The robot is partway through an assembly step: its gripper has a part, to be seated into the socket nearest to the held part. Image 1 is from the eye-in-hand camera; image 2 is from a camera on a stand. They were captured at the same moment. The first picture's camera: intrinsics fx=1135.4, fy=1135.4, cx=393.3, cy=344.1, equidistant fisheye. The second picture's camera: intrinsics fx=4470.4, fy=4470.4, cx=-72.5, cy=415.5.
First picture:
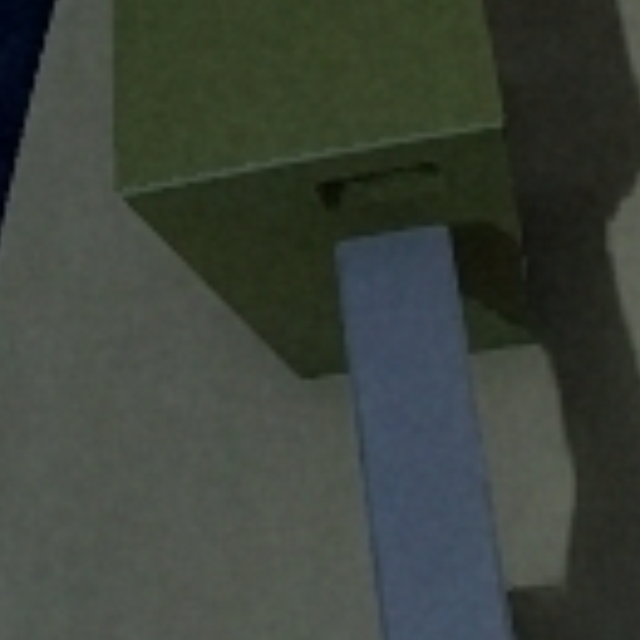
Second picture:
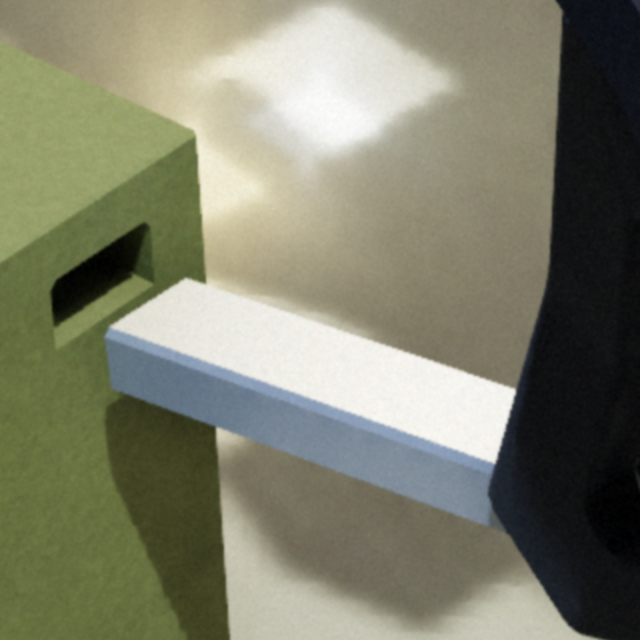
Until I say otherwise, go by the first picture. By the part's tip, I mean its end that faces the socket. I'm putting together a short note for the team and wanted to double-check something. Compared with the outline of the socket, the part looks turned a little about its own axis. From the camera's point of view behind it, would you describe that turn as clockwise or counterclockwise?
Clockwise

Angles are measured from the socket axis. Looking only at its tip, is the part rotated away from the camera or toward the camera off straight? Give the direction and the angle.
Away from the camera, 7°

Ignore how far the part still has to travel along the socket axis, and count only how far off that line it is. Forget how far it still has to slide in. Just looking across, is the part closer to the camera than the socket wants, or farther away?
farther away

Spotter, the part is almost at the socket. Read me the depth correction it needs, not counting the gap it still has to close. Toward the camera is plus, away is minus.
+3 mm
